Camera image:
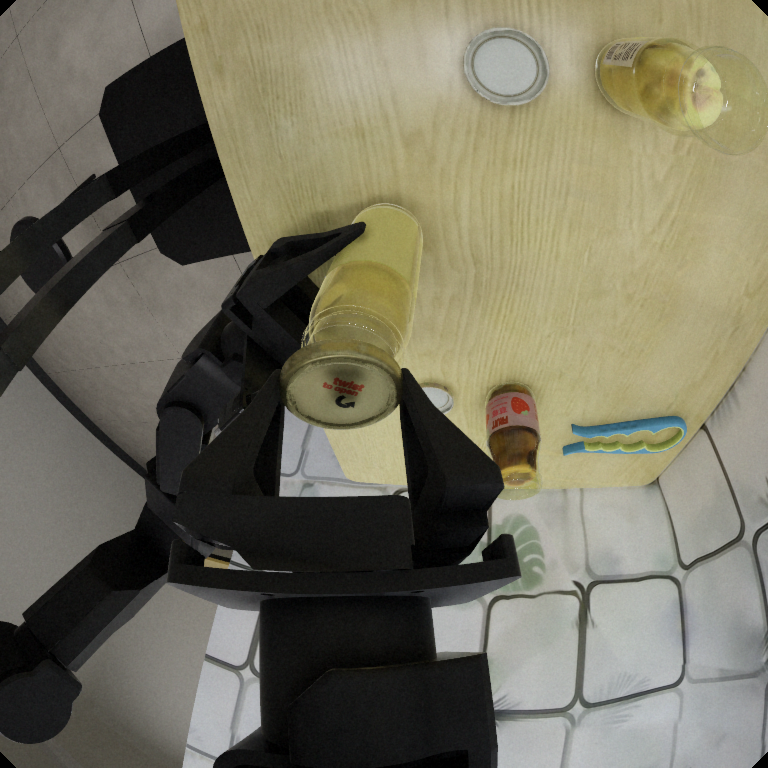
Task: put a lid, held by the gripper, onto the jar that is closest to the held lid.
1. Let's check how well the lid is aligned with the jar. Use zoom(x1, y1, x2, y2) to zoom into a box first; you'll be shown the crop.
zoom(230, 220, 460, 450)
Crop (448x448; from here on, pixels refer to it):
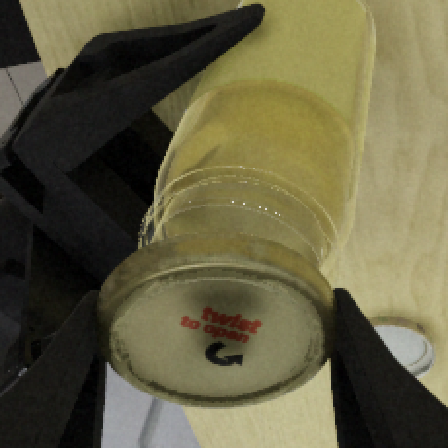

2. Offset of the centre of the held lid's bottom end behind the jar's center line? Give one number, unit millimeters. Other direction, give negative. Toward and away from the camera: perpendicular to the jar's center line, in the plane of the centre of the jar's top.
-2.3

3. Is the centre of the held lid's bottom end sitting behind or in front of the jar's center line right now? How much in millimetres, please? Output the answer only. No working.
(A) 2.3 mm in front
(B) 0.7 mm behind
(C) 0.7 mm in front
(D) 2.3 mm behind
A

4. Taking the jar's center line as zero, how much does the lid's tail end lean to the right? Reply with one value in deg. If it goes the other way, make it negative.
+11.5

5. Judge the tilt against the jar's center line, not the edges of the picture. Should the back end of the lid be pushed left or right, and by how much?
Left, 11.5°
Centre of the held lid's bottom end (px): (217, 317)
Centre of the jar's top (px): (233, 275)
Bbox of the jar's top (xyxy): [137, 198, 333, 339]
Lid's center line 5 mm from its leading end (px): (216, 334)
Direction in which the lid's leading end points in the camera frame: [-0.07, -0.76, 0.64]
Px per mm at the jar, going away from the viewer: 2.7
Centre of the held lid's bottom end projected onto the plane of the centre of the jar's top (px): (230, 268)
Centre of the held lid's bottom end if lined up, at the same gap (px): (220, 324)
